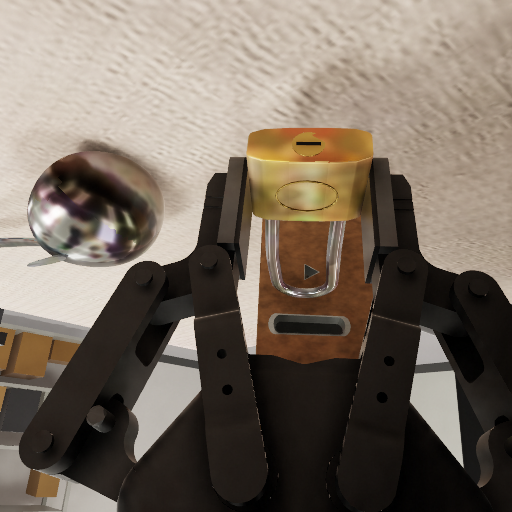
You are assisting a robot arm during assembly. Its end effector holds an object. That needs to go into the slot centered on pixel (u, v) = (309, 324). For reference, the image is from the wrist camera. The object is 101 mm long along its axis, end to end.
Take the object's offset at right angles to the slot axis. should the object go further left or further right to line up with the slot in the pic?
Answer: further right
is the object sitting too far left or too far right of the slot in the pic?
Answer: too far left
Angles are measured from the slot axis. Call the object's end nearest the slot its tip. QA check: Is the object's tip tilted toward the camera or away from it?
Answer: The tip is tilted 10° toward the camera.
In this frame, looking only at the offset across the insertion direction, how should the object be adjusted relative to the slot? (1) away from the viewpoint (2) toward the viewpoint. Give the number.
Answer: 2
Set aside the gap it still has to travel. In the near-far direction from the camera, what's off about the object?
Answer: It's too far from the camera.
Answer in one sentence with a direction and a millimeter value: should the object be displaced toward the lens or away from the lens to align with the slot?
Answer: It should be displaced 11 mm toward the lens.
